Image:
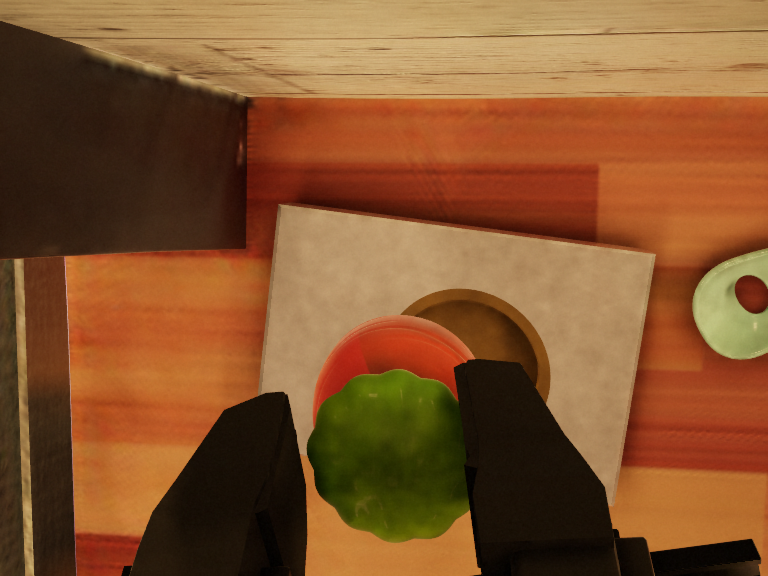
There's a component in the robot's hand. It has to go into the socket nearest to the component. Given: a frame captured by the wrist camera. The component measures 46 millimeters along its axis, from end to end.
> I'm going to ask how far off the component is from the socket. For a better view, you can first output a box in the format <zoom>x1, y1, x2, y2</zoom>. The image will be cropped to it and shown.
<zoom>230, 226, 580, 576</zoom>
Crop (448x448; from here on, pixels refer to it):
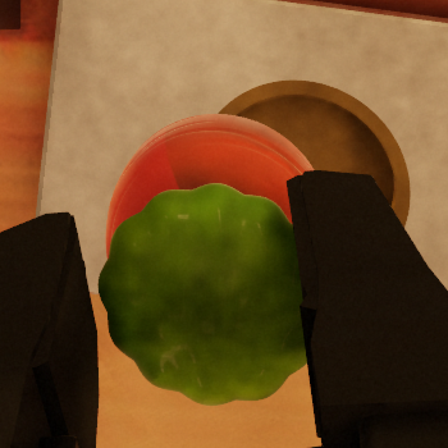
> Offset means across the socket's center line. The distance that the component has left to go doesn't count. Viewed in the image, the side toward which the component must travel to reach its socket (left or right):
Right
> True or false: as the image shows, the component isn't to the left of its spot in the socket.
False
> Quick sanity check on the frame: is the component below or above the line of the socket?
Above
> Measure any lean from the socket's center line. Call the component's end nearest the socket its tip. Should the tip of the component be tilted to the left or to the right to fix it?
The tip should be tilted to the right.
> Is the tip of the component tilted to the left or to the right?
The tip is tilted to the left.
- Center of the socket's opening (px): (296, 191)
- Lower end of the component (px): (218, 222)
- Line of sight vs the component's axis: 13°
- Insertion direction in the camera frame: [0.13, -0.12, 0.98]
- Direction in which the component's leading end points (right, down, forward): [0.05, -0.11, 0.99]
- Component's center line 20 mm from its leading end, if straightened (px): (203, 254)
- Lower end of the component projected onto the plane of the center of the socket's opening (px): (247, 159)
